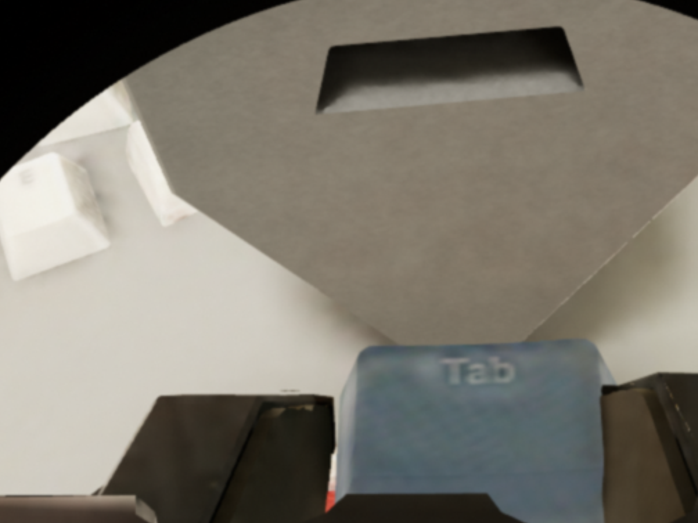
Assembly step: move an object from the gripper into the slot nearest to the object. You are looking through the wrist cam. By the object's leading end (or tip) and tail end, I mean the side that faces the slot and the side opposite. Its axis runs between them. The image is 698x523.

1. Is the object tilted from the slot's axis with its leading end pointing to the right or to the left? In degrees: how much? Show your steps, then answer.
Leading end at [477, 360]
10 mm back along its center line: [480, 449]
If it were straight, that would be at [487, 456]
The difference has a component of 6.2 px to the left
At about 10.72 px/mm, that's 6.2 / 10.72 = 0.6 mm
Its tail end leans asin(0.6 / 10) = 3° that way, so its leading end points to the right
Final answer: right, 3°
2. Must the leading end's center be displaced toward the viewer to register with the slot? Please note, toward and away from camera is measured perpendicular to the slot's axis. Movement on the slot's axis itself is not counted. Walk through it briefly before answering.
Leading end at [477, 360], slot at [448, 70]
Gap along the axis ≈ 33.1 mm
Pushed straight in, it lands at [449, 83]
Its miss has a component of 12.7 px away from the viewer
Scale that way ≈ 5.75 px/mm
Offset = 12.7 / 5.75 = 2.2 mm
Final answer: yes
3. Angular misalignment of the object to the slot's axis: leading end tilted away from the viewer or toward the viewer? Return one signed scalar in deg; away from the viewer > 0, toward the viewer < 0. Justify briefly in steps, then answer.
If it were straight, the object would be seen about 66° from end-on
It's seen about 56° from end-on
Its tail end leans 66 - 56 = 10° toward the viewer, so its leading end points away from the viewer
Final answer: 10
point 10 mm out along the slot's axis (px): [456, 149]
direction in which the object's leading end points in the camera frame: [-0.03, -0.82, 0.57]
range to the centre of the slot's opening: 13.9 cm
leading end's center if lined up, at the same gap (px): [477, 350]
